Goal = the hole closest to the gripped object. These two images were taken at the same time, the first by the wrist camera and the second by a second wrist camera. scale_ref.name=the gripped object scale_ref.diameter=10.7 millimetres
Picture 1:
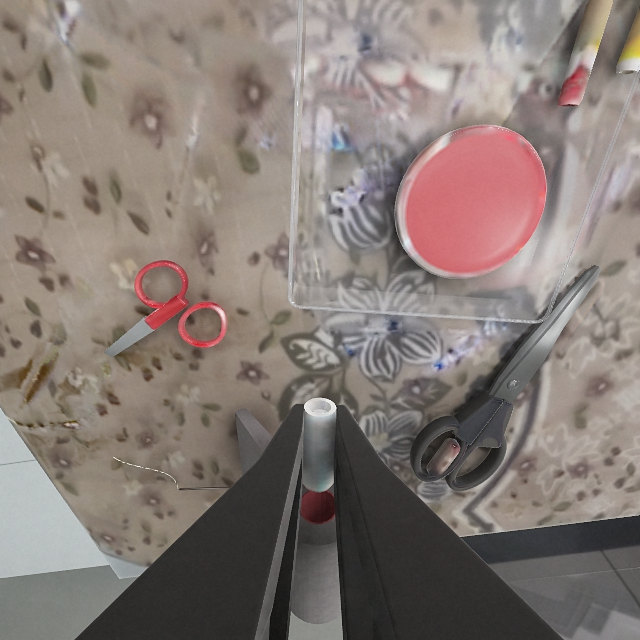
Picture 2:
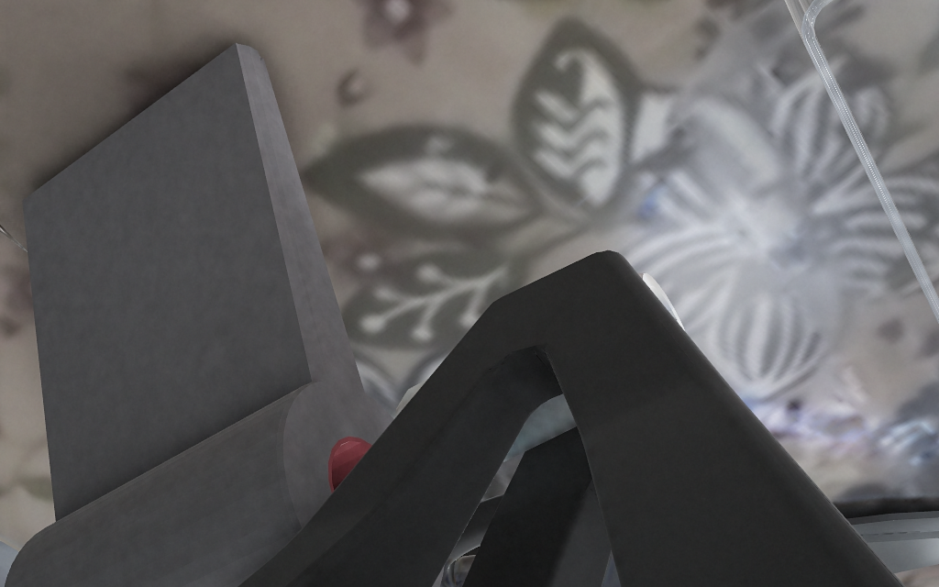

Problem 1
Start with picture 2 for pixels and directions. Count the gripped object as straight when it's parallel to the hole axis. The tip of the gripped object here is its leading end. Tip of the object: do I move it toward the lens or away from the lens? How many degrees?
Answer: Away from the lens, 3.0°
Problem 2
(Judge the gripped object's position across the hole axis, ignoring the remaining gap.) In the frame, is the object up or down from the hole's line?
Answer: It's up from the line in the frame.
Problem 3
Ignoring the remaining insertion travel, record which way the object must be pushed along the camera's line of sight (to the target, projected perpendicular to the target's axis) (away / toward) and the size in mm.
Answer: Toward, 3 mm
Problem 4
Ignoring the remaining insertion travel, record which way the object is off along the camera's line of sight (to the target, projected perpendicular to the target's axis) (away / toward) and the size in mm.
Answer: Away, 3 mm
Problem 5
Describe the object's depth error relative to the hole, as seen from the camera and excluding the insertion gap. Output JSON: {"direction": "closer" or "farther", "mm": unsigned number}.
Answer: {"direction": "farther", "mm": 3}
